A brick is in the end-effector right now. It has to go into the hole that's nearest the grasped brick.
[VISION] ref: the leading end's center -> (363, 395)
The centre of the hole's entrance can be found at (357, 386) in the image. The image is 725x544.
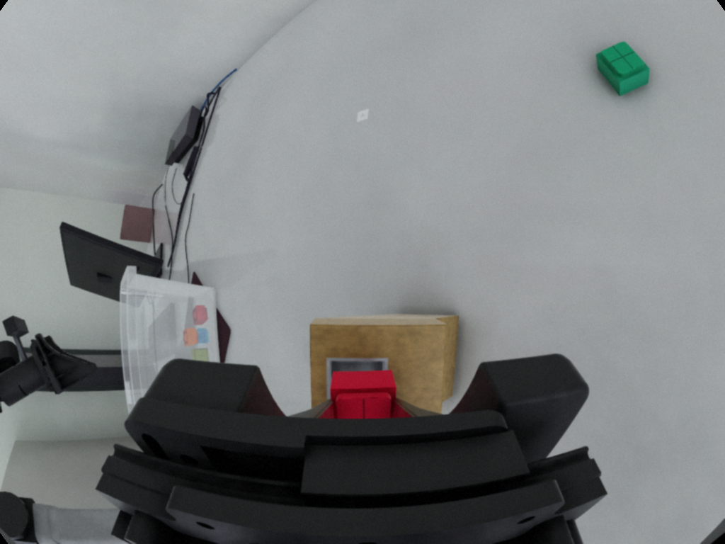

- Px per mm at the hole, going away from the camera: 1.5
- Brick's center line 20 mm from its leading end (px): (363, 415)
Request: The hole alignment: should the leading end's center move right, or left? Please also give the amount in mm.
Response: Left, 3 mm
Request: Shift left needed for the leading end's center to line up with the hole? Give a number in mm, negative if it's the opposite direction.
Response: 3
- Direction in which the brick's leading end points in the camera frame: [-0.02, -0.14, 0.99]
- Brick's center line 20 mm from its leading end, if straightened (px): (364, 410)
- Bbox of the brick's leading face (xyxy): [332, 369, 392, 419]
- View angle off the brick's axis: 31.1 degrees
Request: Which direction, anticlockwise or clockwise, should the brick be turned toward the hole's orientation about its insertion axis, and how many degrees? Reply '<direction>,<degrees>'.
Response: clockwise,1.9
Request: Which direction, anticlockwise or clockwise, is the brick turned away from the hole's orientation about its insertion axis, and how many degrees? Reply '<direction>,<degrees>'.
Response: anticlockwise,1.9
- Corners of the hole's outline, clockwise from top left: (329, 360), (384, 361), (383, 410), (330, 410)
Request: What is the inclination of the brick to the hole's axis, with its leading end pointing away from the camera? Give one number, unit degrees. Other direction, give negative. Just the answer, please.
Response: -8.8
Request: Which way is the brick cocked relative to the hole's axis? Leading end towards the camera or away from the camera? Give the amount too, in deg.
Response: Towards, 8.8 degrees
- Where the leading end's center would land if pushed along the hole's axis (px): (362, 386)
